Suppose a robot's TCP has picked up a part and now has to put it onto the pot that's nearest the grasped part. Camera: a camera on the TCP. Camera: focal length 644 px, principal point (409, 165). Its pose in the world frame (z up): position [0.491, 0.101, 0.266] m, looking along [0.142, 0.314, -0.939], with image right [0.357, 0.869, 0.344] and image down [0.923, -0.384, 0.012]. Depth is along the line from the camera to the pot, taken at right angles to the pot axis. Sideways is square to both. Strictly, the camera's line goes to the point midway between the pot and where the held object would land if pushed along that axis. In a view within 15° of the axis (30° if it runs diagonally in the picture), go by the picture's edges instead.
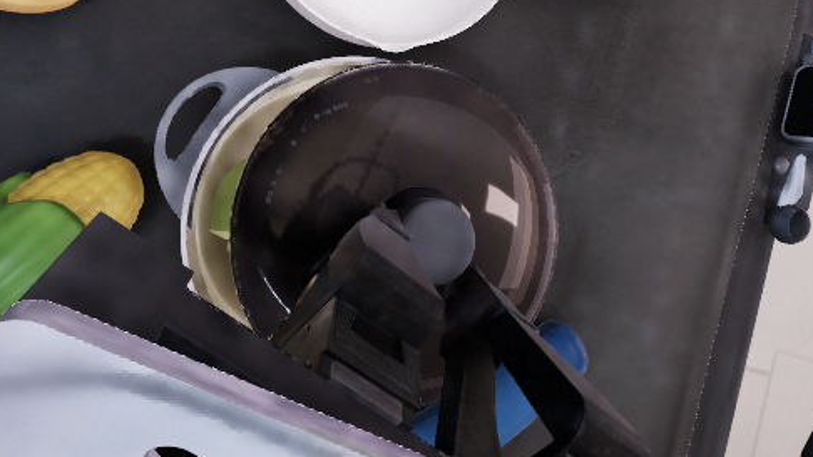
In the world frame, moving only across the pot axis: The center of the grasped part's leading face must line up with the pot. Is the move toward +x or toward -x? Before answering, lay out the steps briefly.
Move toward the bottom of the picture ≈ 3.4 mm, along [0.73, -0.68, 0.00]
Move away from the viewer ≈ -12.3 mm, along [0.68, 0.73, 0.00]
x: 3.4 × 0.73 + -12.3 × 0.68 = -5.9 mm
Final answer: -x
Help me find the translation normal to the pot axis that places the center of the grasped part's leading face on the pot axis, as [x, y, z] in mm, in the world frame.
[-5.8, -11.4, 0.0]
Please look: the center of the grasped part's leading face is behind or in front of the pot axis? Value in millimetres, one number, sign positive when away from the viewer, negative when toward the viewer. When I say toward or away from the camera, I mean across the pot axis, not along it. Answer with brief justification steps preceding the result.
Leading end at (403, 232), pot at (364, 229)
Gap along the axis ≈ 3.6 mm
Pushed straight on, it lands at (399, 231)
Its miss has a component of 34.2 px away from the viewer
Scale that way ≈ 2.78 px/mm
Offset = 34.2 / 2.78 = 12.3 mm
Final answer: 12.3
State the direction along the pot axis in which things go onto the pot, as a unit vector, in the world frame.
[0.00, 0.00, -1.00]
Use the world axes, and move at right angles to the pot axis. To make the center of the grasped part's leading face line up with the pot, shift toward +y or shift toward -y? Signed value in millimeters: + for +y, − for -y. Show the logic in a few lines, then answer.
Move toward the bottom of the picture ≈ 3.4 mm, along [0.73, -0.68, 0.00]
Move away from the viewer ≈ -12.3 mm, along [0.68, 0.73, 0.00]
y: 3.4 × -0.68 + -12.3 × 0.73 = -11.3 mm
Final answer: -11.3
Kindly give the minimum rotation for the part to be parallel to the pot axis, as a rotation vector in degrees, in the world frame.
[1, 1, 0]
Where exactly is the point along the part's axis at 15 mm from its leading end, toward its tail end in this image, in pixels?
(419, 236)
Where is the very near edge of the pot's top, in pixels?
(192, 170)
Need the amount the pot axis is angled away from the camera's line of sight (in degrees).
17
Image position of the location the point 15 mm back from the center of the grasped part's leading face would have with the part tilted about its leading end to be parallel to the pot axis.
(419, 237)
